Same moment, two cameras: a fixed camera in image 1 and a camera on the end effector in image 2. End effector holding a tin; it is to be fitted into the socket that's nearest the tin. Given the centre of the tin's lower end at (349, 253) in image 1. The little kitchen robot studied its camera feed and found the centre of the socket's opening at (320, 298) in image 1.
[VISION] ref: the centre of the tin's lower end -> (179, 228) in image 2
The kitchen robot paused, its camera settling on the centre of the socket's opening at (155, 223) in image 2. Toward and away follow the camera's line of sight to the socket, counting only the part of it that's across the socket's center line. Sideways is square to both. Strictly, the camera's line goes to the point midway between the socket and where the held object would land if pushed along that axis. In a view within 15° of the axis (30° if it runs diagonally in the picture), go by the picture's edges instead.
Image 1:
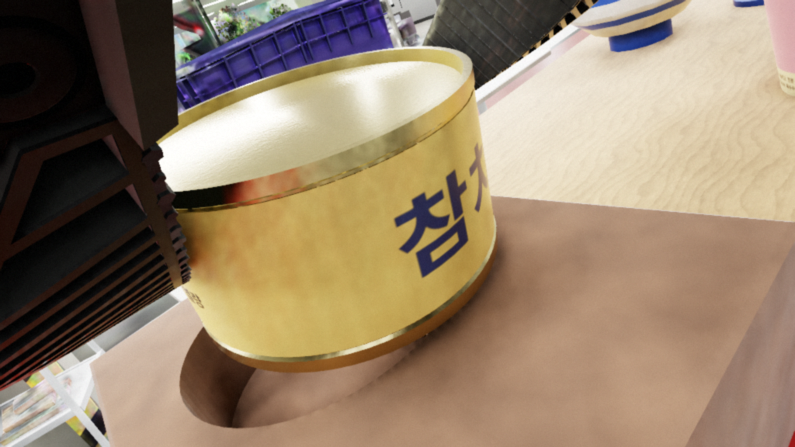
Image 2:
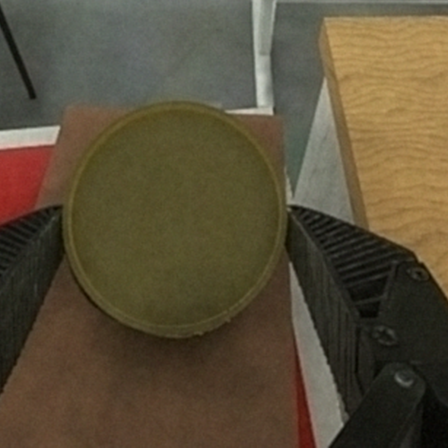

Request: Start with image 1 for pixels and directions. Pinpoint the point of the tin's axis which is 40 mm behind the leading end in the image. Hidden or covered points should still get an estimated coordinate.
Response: (294, 101)

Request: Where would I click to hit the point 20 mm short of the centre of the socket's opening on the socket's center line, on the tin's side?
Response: (284, 234)

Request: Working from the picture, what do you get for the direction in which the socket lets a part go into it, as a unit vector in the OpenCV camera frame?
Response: [0.36, 0.84, 0.41]

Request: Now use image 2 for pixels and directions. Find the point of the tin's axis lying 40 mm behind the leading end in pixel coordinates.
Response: (175, 202)

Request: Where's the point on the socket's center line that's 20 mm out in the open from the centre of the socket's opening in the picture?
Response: (150, 203)

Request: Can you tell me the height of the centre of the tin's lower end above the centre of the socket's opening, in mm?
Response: 7.6 mm

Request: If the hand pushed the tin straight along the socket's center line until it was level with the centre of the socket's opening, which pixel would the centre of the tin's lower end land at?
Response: (180, 235)

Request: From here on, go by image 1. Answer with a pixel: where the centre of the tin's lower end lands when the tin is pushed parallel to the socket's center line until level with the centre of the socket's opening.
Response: (360, 276)

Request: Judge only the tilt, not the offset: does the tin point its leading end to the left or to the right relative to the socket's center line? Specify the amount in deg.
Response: left, 5°

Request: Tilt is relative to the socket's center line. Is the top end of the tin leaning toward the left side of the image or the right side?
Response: Right side

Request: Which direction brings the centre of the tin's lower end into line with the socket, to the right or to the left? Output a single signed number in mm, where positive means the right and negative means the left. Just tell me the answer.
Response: -11.7

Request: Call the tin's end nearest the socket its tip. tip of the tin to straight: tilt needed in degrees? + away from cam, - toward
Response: -8°

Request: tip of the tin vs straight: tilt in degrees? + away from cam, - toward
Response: +8°
